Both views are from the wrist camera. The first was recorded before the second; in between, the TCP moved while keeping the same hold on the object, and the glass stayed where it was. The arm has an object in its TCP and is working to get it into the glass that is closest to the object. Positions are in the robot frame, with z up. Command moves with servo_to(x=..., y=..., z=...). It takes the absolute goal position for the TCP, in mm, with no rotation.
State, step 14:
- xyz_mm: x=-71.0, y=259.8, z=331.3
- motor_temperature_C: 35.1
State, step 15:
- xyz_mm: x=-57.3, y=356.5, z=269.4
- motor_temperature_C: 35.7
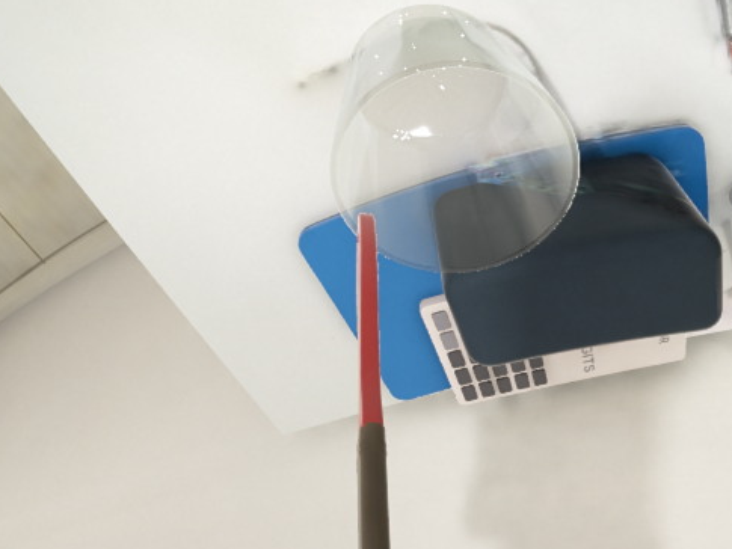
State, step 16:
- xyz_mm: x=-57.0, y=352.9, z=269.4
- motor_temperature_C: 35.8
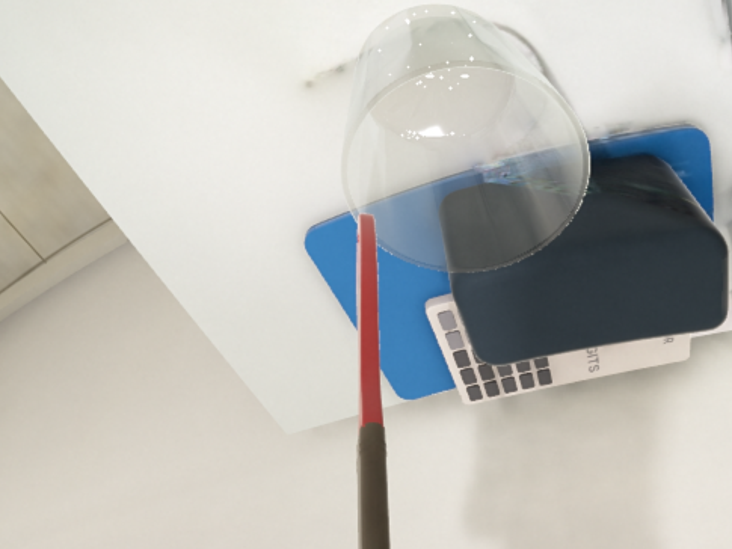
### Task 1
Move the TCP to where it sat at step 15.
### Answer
servo_to(x=-57.3, y=356.5, z=269.4)

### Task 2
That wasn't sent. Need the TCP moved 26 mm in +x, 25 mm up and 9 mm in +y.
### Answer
servo_to(x=-31.0, y=361.9, z=294.4)
